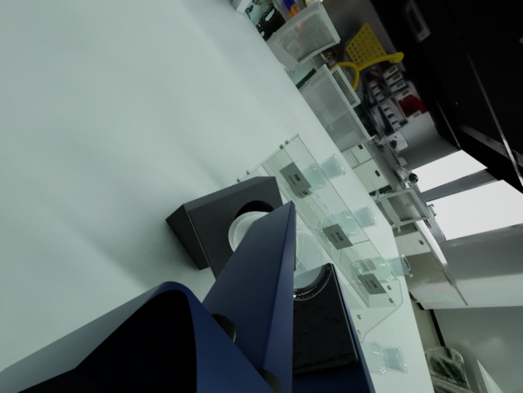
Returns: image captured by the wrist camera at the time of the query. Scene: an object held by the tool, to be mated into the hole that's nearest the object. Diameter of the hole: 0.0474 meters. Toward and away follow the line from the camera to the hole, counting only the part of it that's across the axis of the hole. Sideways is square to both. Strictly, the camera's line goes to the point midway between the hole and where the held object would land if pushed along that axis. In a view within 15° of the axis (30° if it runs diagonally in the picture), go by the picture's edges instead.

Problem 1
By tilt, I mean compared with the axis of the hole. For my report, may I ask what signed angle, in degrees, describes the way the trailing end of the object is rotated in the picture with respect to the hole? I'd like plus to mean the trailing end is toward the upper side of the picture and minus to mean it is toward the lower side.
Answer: +3°

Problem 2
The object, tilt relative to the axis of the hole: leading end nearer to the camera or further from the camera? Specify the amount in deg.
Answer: Further, 11°

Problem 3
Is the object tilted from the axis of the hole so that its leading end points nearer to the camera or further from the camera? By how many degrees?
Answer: Further, 11°

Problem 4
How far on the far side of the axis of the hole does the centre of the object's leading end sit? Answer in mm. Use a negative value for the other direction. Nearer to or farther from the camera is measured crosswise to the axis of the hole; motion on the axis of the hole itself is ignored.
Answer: -2.1

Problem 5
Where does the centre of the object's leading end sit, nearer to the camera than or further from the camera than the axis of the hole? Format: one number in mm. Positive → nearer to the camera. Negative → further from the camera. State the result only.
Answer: 2.1

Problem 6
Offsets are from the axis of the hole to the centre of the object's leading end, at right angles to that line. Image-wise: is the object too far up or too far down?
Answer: Too far down

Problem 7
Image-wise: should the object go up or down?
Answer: Up

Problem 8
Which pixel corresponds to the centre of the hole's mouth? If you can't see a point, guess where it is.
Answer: (256, 224)

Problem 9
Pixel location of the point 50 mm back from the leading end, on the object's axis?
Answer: (272, 245)

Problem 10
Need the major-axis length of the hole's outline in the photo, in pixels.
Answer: 50 px

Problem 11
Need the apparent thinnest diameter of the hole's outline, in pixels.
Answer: 42 px

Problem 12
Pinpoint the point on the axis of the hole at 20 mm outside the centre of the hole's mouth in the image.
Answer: (266, 229)

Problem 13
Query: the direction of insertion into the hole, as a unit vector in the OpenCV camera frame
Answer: [-0.45, -0.09, 0.89]

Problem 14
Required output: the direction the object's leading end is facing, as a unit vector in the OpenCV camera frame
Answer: [-0.33, 0.05, 0.94]

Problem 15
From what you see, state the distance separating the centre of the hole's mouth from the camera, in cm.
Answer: 18.4 cm

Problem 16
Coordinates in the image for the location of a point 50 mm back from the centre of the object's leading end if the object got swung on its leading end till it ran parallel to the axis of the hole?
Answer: (281, 255)

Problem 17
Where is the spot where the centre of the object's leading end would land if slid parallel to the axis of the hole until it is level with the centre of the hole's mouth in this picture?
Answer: (249, 233)

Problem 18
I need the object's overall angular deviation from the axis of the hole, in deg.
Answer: 11°
